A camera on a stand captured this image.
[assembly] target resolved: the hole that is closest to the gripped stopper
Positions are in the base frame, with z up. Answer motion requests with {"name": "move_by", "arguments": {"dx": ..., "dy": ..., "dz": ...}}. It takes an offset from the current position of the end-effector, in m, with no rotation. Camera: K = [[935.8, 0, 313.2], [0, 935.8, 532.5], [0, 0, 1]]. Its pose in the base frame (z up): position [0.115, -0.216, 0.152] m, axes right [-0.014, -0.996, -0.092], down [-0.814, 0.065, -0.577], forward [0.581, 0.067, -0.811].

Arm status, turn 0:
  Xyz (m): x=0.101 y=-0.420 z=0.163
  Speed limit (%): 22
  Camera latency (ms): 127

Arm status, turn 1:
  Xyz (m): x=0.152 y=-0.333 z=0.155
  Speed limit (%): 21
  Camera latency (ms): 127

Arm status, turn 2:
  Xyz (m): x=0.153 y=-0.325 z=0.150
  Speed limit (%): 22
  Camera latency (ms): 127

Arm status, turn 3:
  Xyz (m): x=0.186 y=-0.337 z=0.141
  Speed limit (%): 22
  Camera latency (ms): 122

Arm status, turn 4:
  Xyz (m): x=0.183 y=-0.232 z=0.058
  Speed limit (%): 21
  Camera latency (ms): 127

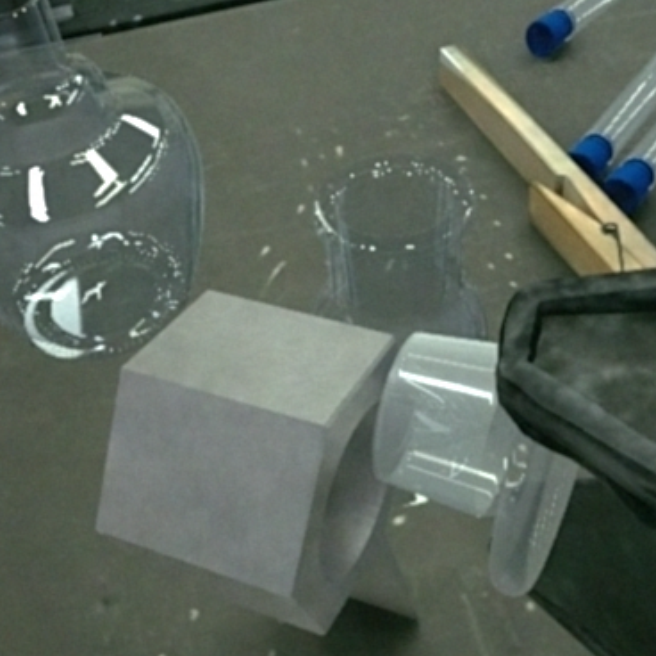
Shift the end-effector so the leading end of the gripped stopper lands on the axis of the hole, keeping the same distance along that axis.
{"name": "move_by", "arguments": {"dx": -0.003, "dy": 0.002, "dz": -0.016}}
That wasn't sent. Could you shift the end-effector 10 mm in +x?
{"name": "move_by", "arguments": {"dx": 0.010, "dy": 0.000, "dz": 0.000}}
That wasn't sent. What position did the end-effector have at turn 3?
x=0.186 y=-0.337 z=0.141
